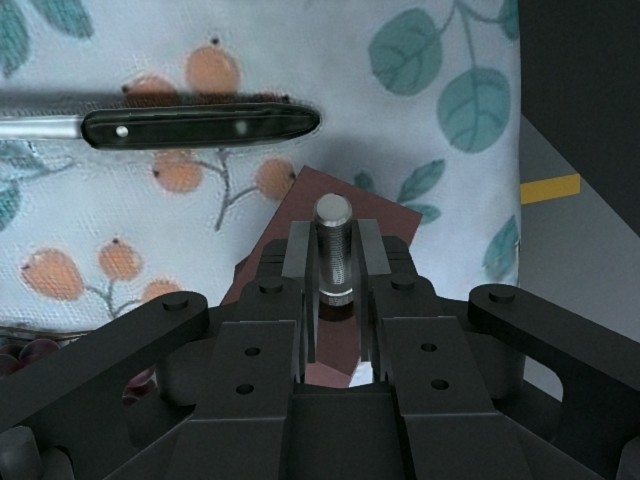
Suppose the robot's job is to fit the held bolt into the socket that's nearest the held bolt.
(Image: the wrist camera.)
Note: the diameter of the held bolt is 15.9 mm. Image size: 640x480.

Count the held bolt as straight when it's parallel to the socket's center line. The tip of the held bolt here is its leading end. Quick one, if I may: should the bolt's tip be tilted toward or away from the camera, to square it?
Toward
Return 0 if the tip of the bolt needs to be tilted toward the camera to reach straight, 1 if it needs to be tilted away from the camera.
0
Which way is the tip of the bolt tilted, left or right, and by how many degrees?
Right, 6 degrees
